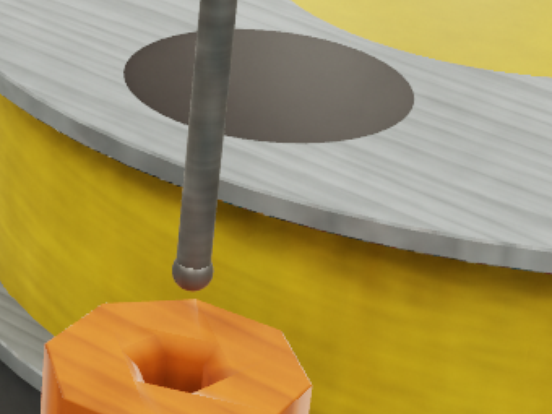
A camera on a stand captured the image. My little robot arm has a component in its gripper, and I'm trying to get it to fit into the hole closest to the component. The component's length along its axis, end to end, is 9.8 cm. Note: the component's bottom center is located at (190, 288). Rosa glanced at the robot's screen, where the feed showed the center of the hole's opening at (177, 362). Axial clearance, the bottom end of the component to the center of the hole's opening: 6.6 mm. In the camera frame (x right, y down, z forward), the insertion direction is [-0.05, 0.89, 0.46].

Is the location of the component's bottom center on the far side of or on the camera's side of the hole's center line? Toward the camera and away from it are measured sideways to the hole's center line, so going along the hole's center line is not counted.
Far side
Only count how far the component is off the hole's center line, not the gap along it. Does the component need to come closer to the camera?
Yes.
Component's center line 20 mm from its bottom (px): (211, 75)
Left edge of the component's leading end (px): (170, 286)
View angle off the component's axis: 61°
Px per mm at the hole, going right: 11.4
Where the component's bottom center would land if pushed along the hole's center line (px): (184, 354)
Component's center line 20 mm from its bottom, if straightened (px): (211, 75)
